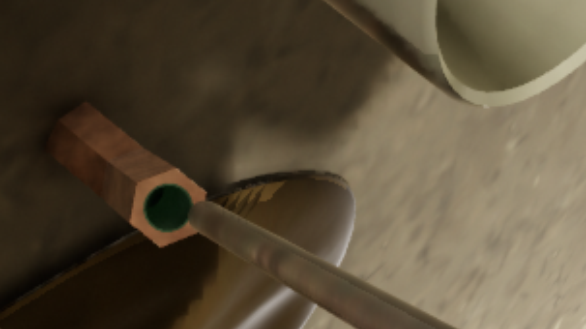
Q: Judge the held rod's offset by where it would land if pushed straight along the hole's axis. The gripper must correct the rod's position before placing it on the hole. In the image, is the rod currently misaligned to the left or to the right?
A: To the right
